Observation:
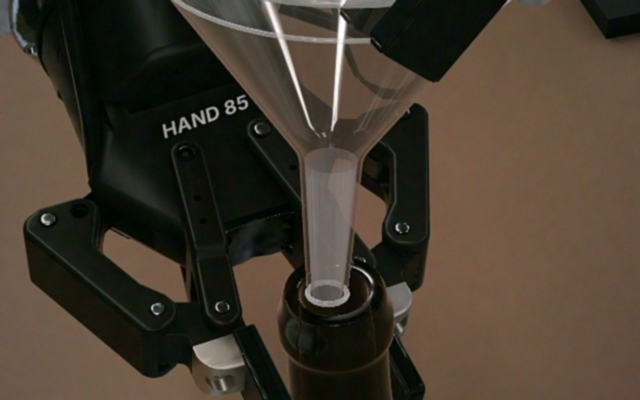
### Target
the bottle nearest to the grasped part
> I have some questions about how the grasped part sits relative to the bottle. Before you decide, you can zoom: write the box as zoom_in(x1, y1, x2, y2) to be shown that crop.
zoom_in(230, 120, 460, 350)
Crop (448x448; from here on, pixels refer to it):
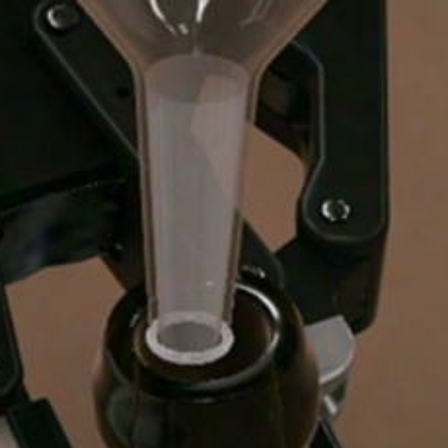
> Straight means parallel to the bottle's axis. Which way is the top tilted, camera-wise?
Away from the camera.
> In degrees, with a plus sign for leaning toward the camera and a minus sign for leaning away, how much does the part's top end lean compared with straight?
-10°
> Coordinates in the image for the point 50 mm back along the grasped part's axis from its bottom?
(198, 30)
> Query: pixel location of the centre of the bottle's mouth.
(202, 330)
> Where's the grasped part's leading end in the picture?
(189, 342)
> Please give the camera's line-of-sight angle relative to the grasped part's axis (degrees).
57°
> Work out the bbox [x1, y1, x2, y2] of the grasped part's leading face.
[145, 318, 233, 366]
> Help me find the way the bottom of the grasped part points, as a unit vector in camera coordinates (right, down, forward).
[-0.02, 0.86, 0.51]
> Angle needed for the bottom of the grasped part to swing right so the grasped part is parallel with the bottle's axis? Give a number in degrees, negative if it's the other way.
+4
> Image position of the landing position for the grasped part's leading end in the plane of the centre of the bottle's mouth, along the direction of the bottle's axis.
(190, 362)
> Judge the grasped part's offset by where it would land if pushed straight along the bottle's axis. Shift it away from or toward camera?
Away
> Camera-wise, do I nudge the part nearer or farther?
farther
